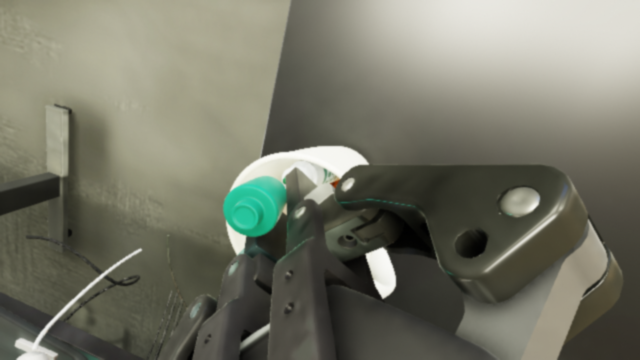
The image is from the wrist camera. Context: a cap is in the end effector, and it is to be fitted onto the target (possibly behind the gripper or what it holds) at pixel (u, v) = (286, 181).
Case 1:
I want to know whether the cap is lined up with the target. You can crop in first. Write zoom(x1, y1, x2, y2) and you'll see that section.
zoom(200, 150, 300, 250)
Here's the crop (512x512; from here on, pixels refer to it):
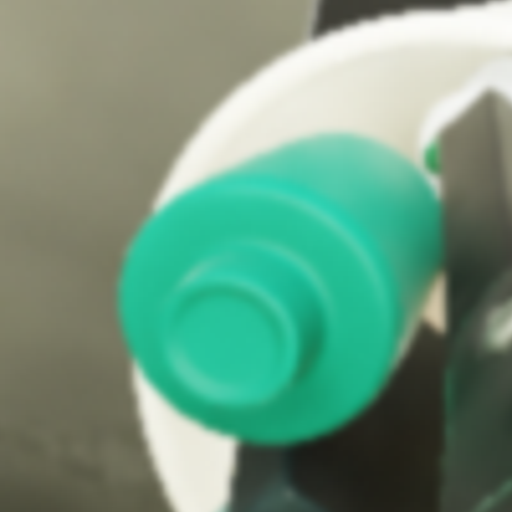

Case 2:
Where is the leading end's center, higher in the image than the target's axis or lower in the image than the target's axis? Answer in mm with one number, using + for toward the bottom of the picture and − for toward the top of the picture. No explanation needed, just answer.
0.4

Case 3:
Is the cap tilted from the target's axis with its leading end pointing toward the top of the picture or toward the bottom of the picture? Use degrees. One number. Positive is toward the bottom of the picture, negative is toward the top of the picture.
3

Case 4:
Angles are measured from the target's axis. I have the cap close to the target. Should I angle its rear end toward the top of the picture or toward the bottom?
Bottom

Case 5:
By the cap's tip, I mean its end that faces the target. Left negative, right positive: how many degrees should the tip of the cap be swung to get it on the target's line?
7°

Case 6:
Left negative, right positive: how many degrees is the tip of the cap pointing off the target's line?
-7°

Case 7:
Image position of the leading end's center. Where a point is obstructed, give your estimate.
(347, 228)

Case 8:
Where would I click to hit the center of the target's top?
(440, 162)

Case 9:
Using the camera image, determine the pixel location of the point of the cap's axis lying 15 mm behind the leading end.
(287, 278)

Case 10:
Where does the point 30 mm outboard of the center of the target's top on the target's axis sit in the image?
(296, 262)

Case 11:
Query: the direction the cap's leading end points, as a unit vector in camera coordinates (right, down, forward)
[0.13, -0.19, 0.97]

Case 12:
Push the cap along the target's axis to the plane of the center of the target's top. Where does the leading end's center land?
(435, 166)
